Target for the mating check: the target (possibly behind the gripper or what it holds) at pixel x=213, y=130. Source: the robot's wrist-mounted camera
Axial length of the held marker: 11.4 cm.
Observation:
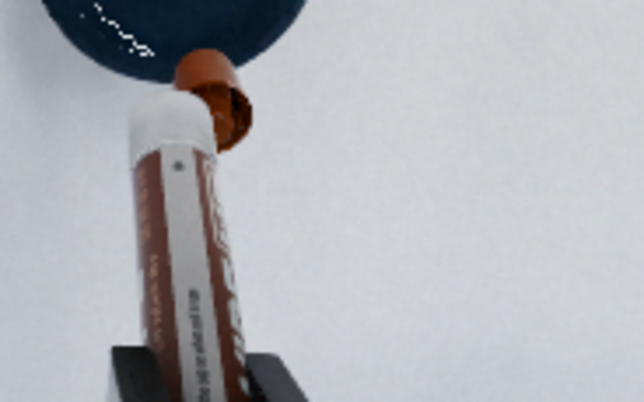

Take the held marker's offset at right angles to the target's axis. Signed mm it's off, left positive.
9.2 mm
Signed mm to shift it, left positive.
-9.2 mm
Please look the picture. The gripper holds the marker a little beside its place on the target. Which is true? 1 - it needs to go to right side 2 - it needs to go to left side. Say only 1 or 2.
1
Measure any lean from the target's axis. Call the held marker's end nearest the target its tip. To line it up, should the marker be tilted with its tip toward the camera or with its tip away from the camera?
Tilt it 13° with its tip away from the camera.
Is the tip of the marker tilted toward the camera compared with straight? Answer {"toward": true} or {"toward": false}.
{"toward": true}
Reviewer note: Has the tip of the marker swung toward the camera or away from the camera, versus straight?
The tip has swung 13° toward the camera.
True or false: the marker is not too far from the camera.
True
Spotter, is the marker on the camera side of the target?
Yes
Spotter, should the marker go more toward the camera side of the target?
No
